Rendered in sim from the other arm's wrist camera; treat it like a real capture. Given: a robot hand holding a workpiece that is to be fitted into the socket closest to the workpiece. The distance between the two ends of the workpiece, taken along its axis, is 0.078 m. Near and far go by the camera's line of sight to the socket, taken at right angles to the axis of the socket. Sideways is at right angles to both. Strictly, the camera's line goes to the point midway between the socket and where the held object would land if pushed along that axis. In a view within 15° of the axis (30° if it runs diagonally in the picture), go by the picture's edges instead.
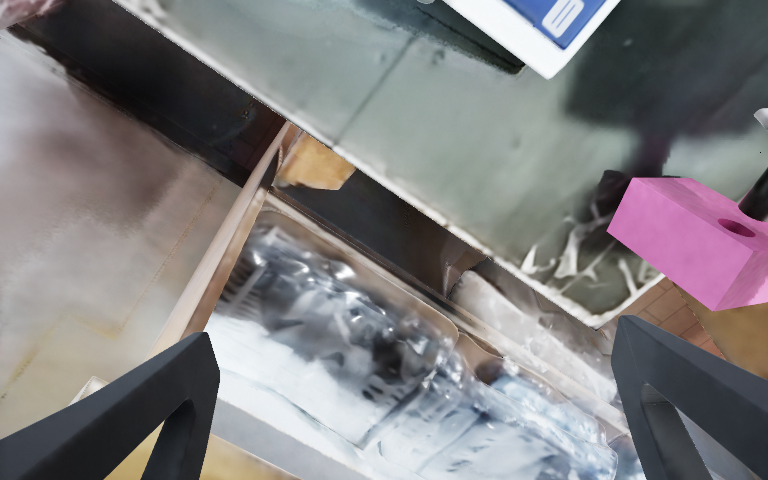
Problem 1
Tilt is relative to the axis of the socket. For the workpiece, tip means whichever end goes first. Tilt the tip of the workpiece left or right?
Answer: Right

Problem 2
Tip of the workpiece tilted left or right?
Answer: Left

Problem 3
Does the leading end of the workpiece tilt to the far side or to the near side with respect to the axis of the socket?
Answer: far side

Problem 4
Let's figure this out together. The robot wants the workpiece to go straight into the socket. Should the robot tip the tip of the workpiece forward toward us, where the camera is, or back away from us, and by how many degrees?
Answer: Forward toward us, 10 degrees.
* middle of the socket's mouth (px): [736, 227]
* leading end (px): [754, 212]
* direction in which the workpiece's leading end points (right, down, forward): [-0.16, 0.72, 0.68]
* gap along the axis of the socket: 10.8 mm
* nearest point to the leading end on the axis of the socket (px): [747, 209]
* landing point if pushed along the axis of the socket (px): [742, 230]
